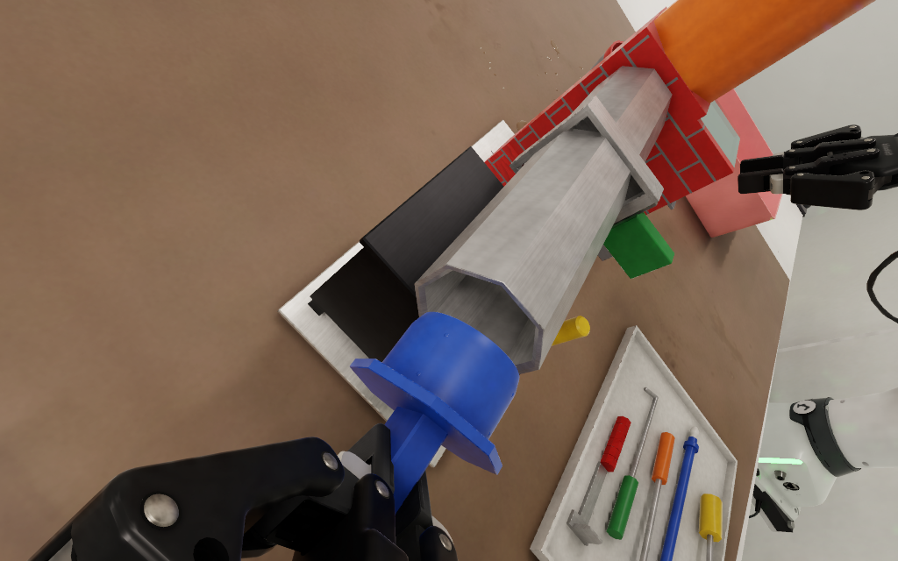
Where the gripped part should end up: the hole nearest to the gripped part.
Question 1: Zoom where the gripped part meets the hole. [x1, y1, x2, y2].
[350, 220, 620, 490]
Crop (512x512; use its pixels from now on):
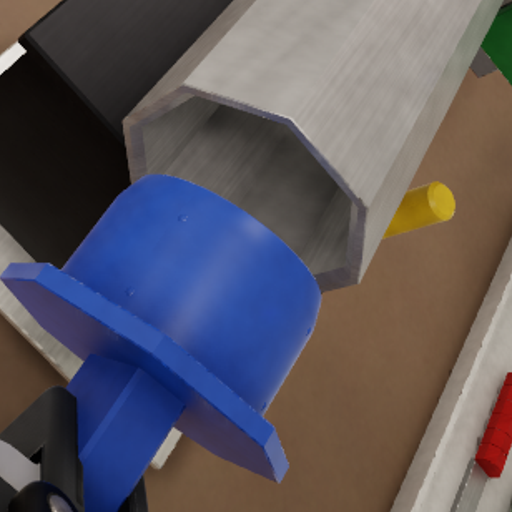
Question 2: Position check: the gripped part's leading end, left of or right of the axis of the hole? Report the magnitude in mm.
3.2 mm right
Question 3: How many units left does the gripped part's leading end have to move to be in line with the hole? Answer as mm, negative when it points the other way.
3.2
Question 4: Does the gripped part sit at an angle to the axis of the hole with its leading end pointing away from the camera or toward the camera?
toward
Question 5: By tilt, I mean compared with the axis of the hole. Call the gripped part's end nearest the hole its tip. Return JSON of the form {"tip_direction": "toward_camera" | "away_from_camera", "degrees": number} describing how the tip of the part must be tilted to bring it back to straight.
{"tip_direction": "away_from_camera", "degrees": 16}
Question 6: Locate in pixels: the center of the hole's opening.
(237, 201)
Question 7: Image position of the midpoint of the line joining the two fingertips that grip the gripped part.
(60, 450)
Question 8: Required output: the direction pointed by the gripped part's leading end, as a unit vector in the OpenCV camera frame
[0.56, -0.73, 0.40]
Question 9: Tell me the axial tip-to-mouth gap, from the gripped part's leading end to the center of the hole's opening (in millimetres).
11.1
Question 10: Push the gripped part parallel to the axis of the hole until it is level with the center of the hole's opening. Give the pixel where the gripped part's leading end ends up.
(250, 209)
